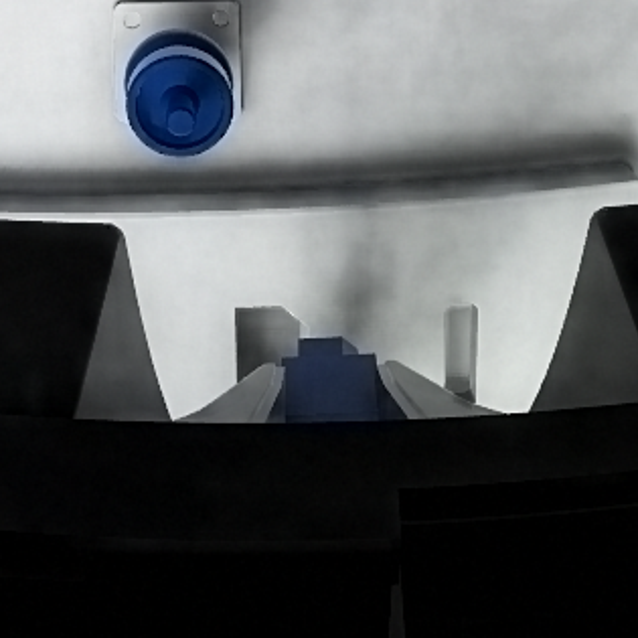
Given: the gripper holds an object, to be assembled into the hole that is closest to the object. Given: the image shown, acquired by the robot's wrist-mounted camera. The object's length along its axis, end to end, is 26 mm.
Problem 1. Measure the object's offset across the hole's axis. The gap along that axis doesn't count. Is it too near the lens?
No
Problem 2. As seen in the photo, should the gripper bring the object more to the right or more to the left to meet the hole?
It should bring it more to the left.
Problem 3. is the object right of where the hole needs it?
yes
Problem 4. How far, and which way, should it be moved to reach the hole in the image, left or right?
7.0 mm left
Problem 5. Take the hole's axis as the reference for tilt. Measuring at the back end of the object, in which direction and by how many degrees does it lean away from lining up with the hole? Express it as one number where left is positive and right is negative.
+5.9°
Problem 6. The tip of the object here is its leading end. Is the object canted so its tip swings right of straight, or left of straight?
Right
